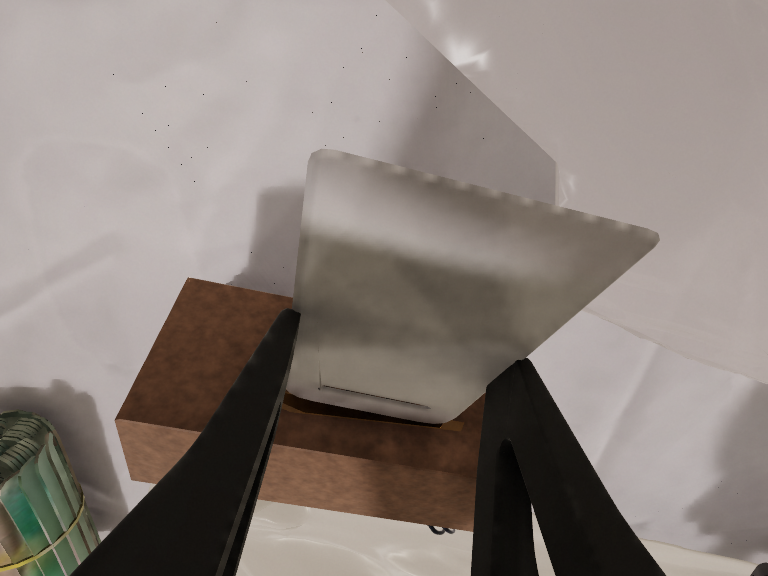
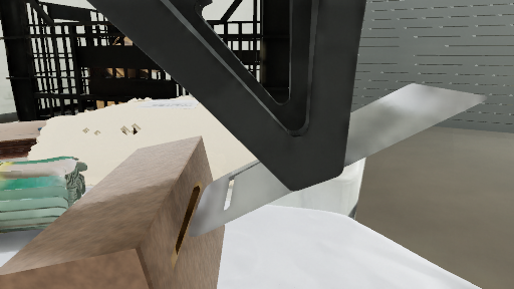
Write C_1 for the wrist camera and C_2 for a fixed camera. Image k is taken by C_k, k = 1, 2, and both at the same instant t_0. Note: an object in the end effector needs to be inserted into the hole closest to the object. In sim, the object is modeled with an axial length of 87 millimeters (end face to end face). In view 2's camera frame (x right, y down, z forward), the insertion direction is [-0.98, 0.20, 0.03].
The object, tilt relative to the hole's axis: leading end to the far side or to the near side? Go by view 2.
far side
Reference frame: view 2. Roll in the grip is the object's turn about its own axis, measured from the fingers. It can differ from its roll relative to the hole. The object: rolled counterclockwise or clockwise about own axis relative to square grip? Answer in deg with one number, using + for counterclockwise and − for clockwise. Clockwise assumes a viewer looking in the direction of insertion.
-1
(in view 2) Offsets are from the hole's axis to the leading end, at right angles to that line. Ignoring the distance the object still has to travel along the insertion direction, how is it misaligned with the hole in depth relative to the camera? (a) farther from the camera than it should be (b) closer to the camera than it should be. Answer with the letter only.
b
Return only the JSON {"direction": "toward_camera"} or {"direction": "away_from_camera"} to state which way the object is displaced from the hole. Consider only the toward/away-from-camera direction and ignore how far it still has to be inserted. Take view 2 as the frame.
{"direction": "toward_camera"}
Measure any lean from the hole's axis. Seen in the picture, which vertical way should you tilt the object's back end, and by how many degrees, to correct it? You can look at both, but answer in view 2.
Down, 14°
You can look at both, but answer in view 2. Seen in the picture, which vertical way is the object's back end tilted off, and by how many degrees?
Up, 14°
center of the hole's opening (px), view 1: x=358, y=413
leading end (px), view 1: x=365, y=411
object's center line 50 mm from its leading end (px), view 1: x=415, y=329
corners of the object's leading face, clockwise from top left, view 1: x=298, y=396, x=430, y=422, x=430, y=425, x=297, y=399
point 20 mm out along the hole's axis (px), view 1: x=373, y=368
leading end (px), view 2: x=195, y=208
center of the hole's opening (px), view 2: x=189, y=210
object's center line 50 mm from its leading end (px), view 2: x=333, y=141
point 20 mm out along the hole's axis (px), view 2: x=247, y=198
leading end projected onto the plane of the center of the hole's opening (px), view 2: x=187, y=210
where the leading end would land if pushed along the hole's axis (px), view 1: x=363, y=416
